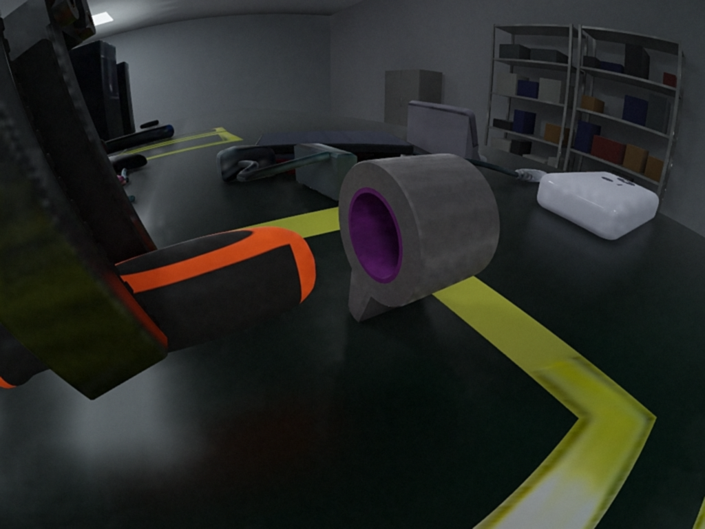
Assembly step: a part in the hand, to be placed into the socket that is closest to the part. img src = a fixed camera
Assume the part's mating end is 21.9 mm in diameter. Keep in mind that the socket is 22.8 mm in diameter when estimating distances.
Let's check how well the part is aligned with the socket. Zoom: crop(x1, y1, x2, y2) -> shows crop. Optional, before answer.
crop(130, 60, 450, 380)
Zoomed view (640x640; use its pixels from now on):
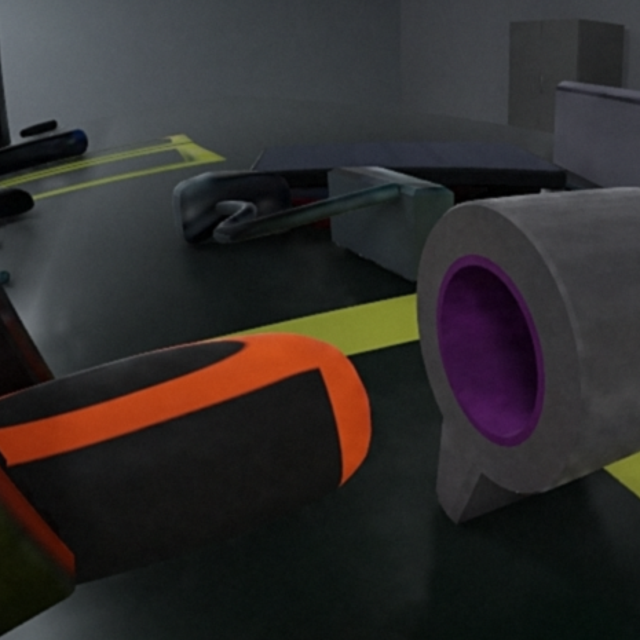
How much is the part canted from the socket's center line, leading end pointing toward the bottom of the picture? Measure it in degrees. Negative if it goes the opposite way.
0
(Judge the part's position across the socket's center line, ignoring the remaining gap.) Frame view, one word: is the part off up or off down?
down
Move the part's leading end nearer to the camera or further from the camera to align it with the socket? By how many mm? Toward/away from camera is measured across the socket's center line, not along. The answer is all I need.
1 mm nearer
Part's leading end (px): [367, 396]
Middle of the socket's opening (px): [484, 352]
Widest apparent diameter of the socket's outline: 177 px
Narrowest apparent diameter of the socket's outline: 88 px
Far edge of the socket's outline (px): [446, 362]
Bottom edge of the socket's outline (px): [506, 437]
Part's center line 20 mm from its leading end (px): [204, 442]
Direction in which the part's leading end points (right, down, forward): [0.87, -0.26, 0.42]
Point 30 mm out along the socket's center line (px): [257, 412]
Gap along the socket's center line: 17 mm
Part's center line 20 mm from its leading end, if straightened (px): [204, 442]
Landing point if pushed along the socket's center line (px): [485, 364]
